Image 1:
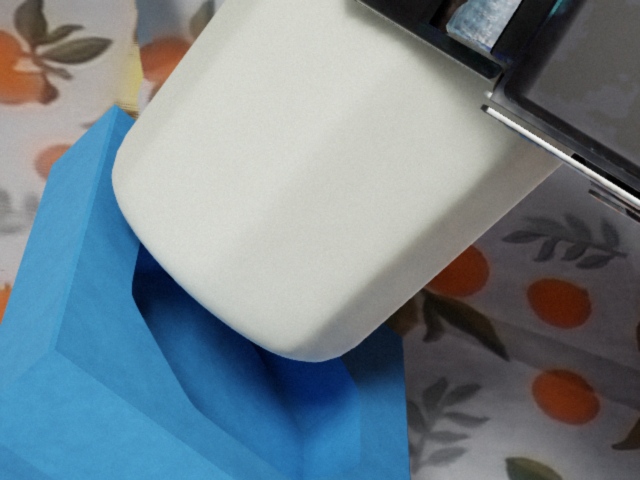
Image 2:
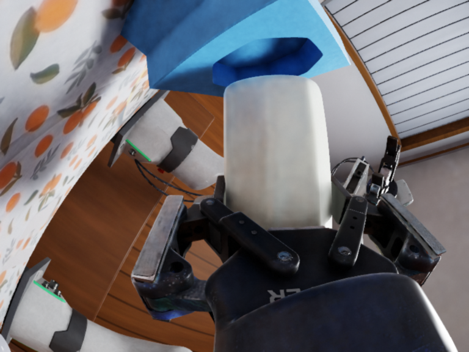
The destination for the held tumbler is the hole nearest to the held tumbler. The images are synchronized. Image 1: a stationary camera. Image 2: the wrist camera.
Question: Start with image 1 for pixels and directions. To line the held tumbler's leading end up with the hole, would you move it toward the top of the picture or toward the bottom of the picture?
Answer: down
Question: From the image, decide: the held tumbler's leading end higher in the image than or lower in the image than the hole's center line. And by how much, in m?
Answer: higher, 0.0190 m
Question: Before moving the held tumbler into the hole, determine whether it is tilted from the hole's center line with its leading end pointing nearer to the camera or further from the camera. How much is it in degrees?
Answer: nearer, 10°
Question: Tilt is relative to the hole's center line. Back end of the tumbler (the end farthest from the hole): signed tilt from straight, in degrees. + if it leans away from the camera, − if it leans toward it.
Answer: 10°
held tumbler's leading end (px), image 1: [218, 264]
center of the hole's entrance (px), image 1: [252, 345]
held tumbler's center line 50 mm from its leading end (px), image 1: [367, 102]
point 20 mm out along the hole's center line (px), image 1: [314, 294]
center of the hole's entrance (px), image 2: [267, 67]
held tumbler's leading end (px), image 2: [270, 85]
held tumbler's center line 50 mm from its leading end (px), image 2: [275, 155]
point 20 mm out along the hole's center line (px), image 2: [275, 96]
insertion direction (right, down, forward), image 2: [-0.21, -0.98, -0.04]
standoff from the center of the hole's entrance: 0.0060 m
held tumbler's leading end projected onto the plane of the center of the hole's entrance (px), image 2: [268, 78]
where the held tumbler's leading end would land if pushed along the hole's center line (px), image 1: [201, 279]
